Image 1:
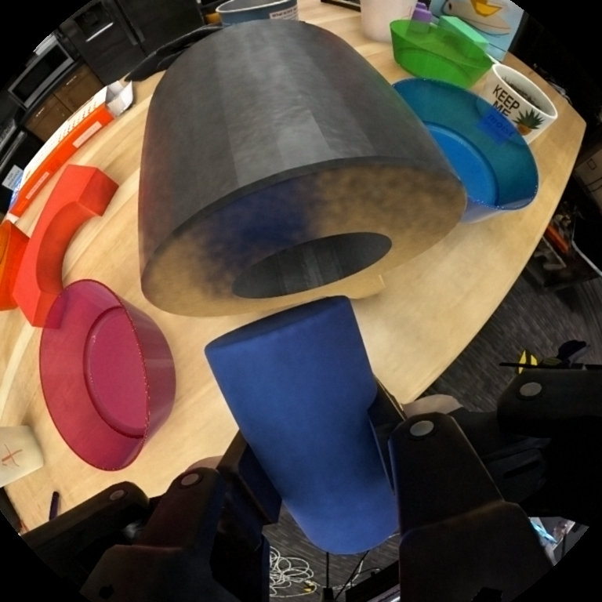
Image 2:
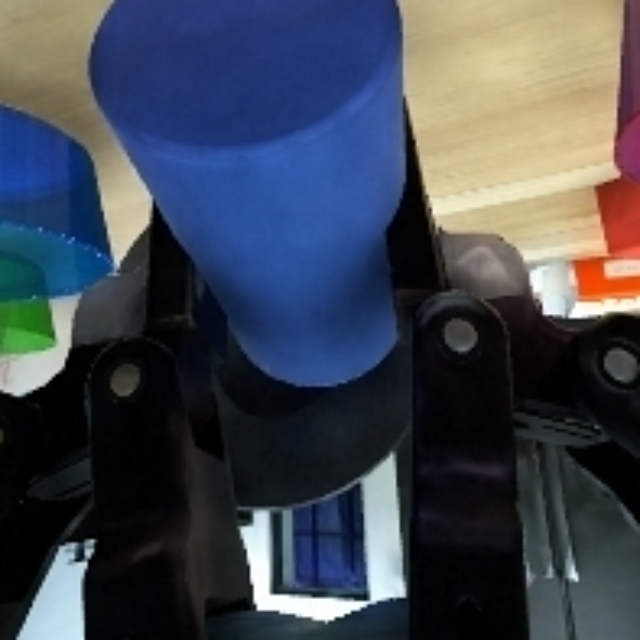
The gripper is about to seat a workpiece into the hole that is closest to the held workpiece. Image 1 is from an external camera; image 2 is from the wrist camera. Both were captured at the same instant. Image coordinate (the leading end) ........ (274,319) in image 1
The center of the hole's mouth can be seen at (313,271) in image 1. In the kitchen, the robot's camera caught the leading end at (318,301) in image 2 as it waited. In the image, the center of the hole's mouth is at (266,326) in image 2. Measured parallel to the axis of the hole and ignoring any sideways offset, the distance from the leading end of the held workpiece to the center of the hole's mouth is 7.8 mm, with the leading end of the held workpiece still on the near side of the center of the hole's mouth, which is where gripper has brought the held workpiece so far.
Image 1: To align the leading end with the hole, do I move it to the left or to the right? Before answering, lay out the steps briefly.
Leading end at (274,319), hole at (313,271)
Gap along the axis ≈ 7.8 mm
Pushed straight in, it lands at (266,289)
Its miss has a component of 50.3 px to the left
Scale that way ≈ 4.1 px/mm
Offset = 50.3 / 4.1 = 12.3 mm
So: right
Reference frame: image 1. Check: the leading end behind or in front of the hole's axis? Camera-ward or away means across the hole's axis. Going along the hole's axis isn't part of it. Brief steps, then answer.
Image 1: leading end at (274,319), hole at (313,271)
Image 2: leading end at (318,301), hole at (266,326)
Let g be the gap along the axis, d the offset away from image 1's camera, and s the offset to the right in image 1
s ≈ -12.3 mm
In image 1 it looks 8.2 mm out along the axis: 0.97 g + 0.26 d + 0.03 s = 8.2
In image 2 it looks -3.1 mm out along the axis: 0.21 g + 0.75 d + 0.62 s = -3.1
Solving: g = 7.8 mm, d = 3.9 mm
So: behind
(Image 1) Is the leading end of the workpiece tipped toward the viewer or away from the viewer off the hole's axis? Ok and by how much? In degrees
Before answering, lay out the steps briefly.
If it were straight, the workpiece would be seen about 83° from end-on
It's seen about 95° from end-on
Its back end leans 95 - 83 = 12° away from the viewer, so its leading end points toward the viewer
So: 12° toward
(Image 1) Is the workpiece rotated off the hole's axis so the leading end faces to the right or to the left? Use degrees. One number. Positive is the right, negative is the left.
-4
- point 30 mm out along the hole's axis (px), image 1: (349,394)
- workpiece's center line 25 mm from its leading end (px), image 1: (307,405)
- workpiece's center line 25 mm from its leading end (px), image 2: (302,243)
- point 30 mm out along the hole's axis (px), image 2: (244,298)
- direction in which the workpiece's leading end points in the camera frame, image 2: [0.12, 0.54, 0.84]
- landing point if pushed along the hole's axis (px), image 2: (320,308)
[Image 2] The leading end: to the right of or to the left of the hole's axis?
right
